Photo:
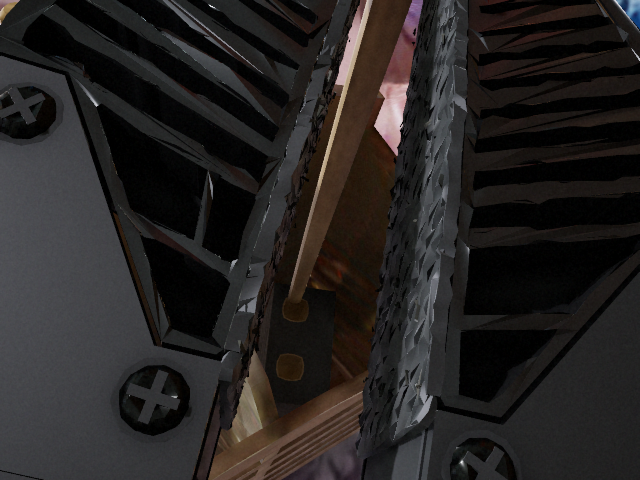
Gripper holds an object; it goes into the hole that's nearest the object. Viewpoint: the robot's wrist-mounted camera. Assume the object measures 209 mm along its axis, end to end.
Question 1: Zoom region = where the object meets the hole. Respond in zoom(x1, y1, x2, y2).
zoom(230, 250, 330, 350)
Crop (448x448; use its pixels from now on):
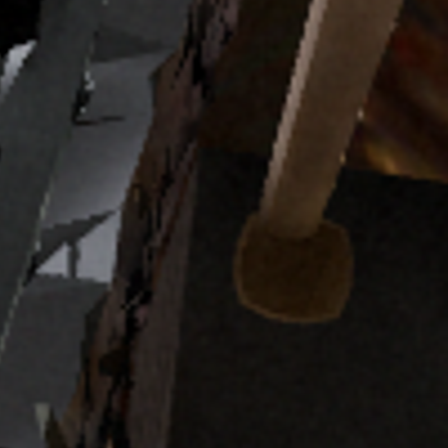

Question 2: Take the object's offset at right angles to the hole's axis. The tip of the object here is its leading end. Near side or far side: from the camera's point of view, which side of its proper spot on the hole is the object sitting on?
Far side

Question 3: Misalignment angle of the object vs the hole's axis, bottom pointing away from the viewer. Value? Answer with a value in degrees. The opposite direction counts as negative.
10

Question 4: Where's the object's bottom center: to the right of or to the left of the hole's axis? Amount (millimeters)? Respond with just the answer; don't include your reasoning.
2.0 mm left

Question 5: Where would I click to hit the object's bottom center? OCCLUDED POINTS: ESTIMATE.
(290, 211)

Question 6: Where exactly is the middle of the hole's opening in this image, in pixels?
(293, 265)

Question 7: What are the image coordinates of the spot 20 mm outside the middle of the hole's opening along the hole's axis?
(333, 170)

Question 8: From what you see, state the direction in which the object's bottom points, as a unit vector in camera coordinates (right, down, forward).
[-0.11, 0.32, 0.94]

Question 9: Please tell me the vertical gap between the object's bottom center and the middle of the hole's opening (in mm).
3.4

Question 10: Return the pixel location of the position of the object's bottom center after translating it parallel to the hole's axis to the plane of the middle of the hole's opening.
(284, 227)

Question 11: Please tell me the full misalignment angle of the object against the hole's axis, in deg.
10
